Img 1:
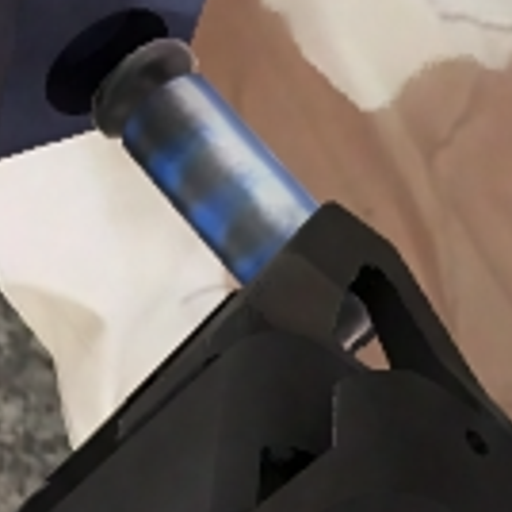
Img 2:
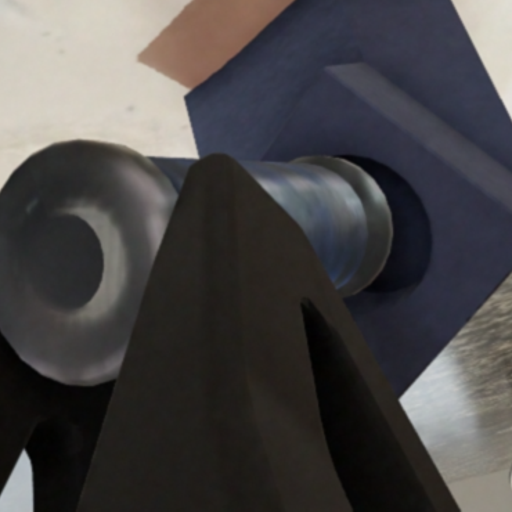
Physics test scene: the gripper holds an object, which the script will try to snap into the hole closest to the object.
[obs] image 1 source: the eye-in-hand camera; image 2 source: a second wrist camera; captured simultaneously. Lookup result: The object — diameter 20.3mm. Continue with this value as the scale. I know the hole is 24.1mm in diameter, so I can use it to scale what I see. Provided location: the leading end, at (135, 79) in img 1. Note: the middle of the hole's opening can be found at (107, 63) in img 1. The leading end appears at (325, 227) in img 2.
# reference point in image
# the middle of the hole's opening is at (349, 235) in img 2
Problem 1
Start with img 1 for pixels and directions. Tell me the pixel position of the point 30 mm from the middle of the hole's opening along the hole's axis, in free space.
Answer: (201, 190)
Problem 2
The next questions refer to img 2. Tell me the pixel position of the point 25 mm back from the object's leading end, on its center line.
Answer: (247, 237)
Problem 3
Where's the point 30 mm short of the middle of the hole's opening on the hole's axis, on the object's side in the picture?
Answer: (275, 291)
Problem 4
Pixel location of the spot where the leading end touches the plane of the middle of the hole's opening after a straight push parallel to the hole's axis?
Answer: (335, 220)
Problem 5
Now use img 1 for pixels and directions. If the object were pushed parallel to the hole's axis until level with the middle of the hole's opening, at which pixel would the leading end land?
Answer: (121, 61)
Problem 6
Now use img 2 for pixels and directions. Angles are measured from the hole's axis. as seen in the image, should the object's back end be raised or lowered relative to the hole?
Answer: it should be lowered.
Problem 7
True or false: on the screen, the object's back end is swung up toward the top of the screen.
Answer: True
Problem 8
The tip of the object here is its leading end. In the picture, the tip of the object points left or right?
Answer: right
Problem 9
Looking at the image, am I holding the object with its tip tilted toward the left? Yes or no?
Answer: No
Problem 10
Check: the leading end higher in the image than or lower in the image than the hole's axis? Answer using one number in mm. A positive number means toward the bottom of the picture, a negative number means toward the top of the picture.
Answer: -2
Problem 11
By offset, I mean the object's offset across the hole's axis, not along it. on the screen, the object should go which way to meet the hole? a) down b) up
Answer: a
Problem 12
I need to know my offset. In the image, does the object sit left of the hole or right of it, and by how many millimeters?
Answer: Left of it, 2 mm
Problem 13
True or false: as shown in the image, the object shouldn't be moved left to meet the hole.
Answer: True
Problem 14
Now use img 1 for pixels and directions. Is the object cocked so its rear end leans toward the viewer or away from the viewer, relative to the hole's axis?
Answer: Away
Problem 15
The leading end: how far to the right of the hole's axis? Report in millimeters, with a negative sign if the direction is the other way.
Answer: 2
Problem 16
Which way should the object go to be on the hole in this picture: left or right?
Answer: left
